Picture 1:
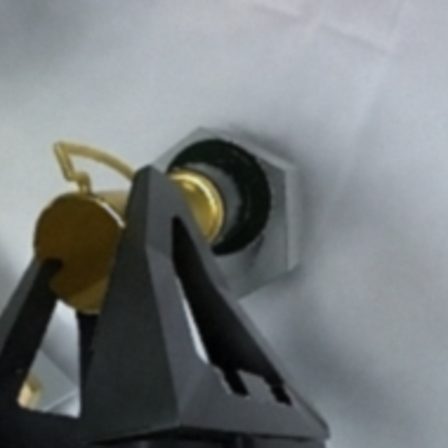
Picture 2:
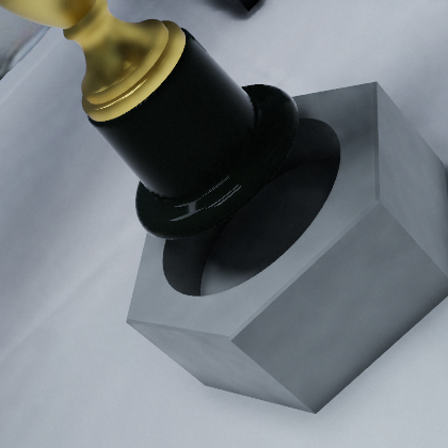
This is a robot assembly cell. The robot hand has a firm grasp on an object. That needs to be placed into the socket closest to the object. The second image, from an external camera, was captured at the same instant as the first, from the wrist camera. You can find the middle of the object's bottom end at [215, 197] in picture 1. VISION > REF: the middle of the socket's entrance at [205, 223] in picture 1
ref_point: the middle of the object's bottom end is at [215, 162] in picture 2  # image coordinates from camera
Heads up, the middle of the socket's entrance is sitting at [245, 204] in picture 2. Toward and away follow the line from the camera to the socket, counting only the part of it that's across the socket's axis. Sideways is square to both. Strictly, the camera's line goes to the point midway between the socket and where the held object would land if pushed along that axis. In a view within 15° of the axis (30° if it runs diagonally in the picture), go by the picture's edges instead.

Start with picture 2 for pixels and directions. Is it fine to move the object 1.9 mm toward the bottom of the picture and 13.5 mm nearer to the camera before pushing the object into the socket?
No. Tilt the object's tail end 3° toward the bottom of the picture and 3° further from the camera, pivoting on its leading end. Then make that move, and push it straight in.
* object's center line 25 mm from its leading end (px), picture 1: [191, 208]
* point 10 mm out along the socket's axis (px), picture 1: [195, 226]
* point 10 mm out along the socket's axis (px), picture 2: [219, 177]
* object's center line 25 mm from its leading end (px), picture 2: [152, 93]
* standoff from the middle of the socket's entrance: 6.9 mm
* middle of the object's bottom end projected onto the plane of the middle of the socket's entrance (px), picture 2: [232, 179]
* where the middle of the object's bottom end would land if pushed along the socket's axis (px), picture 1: [221, 196]
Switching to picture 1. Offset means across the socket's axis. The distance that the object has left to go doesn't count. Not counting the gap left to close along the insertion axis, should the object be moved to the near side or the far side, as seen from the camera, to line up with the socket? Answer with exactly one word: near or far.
far
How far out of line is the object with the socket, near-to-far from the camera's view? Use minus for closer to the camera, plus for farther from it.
-10.2 mm
